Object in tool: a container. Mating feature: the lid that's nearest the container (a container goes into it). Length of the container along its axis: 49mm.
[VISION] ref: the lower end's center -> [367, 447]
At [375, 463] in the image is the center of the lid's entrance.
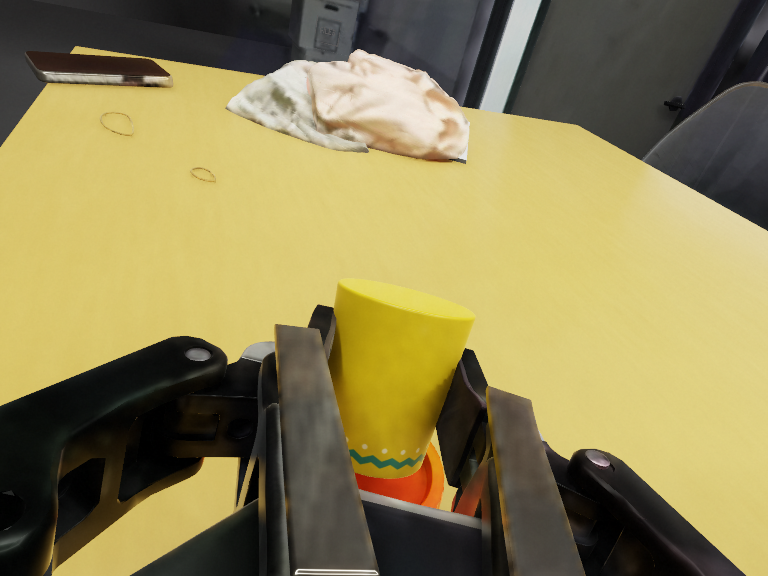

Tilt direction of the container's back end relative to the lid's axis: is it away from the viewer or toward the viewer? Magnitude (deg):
Away, 25°
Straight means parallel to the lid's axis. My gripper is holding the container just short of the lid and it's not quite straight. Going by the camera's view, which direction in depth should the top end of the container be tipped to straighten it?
Toward the camera
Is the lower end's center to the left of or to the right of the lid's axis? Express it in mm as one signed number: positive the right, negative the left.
-4.0
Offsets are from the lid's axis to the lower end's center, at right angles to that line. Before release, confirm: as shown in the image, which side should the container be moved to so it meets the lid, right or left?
Right
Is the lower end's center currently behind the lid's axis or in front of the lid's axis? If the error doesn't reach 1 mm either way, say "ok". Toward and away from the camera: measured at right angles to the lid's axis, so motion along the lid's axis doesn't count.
In front
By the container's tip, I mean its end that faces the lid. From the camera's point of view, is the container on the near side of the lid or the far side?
The near side.
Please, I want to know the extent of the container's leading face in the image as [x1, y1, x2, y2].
[313, 421, 421, 479]
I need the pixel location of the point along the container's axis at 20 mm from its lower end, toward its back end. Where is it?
[383, 387]
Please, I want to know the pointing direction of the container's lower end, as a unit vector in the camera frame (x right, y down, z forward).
[-0.24, 0.96, 0.13]
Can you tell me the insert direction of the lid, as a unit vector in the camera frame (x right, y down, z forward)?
[-0.22, 0.81, 0.54]
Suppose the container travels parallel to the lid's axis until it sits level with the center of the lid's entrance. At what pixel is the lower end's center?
[359, 474]
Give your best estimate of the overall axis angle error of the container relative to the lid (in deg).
25°
